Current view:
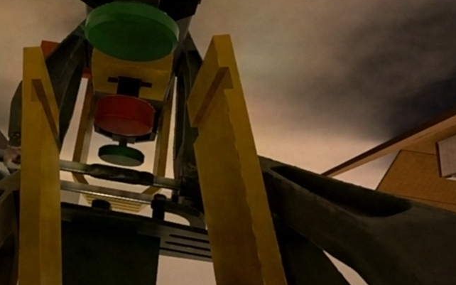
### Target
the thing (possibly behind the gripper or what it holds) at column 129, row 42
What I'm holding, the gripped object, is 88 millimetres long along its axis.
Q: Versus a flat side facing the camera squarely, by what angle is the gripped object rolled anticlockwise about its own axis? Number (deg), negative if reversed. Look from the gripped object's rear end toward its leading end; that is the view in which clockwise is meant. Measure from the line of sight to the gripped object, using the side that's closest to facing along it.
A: -4
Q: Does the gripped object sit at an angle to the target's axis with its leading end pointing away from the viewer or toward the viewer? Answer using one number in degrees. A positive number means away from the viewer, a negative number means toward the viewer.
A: 2
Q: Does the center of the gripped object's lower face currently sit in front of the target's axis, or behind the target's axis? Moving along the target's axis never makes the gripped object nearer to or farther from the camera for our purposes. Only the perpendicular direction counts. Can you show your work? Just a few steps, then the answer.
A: Leading end at (124, 77), target at (129, 42)
Gap along the axis ≈ 12.5 mm
Pushed straight on, it lands at (129, 44)
Its miss has a component of 2.4 px away from the viewer
Scale that way ≈ 1.37 px/mm
Offset = 2.4 / 1.37 = 1.8 mm
So: Behind
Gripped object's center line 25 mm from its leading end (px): (131, 151)
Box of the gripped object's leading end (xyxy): [23, 33, 230, 110]
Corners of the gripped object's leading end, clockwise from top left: (23, 46), (230, 33), (199, 100), (45, 110)
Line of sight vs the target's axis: 62°
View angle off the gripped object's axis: 65°
